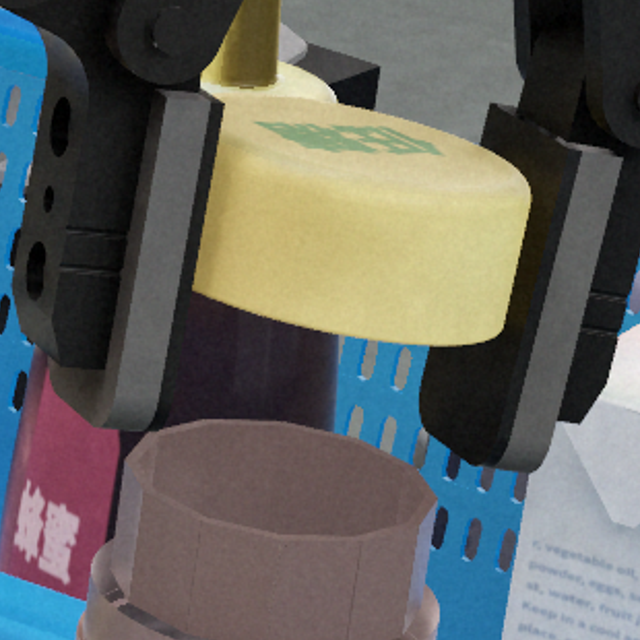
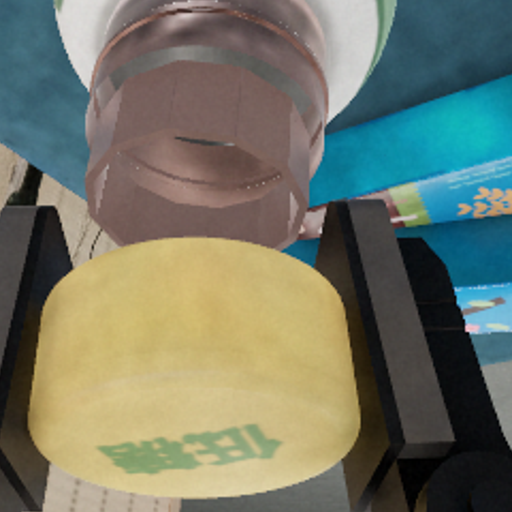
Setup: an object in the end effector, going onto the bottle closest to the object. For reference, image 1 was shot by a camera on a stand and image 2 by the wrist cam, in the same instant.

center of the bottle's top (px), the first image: (281, 478)
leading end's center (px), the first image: (321, 287)
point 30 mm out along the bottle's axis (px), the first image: (318, 224)
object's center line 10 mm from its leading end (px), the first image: (341, 200)
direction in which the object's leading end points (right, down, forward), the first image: [-0.21, 0.95, 0.22]
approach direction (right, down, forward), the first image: [-0.13, 0.93, 0.33]
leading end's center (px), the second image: (192, 332)
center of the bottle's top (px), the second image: (193, 211)
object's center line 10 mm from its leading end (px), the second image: (192, 399)
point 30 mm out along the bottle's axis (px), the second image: (169, 391)
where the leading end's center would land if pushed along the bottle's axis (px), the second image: (208, 204)
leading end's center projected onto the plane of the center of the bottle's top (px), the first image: (294, 472)
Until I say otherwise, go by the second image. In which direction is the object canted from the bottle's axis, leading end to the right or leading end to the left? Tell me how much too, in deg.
6° left
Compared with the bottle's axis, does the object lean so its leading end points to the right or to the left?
left
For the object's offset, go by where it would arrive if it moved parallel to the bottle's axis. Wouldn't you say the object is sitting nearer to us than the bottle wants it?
Yes
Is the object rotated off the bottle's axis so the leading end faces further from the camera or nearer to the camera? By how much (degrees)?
5° further
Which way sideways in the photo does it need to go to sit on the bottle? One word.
left
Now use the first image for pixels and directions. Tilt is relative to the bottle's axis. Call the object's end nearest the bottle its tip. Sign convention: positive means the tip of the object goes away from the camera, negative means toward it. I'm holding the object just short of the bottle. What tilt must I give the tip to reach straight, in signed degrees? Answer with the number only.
7
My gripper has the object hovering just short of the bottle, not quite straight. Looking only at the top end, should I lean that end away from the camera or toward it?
Toward the camera.
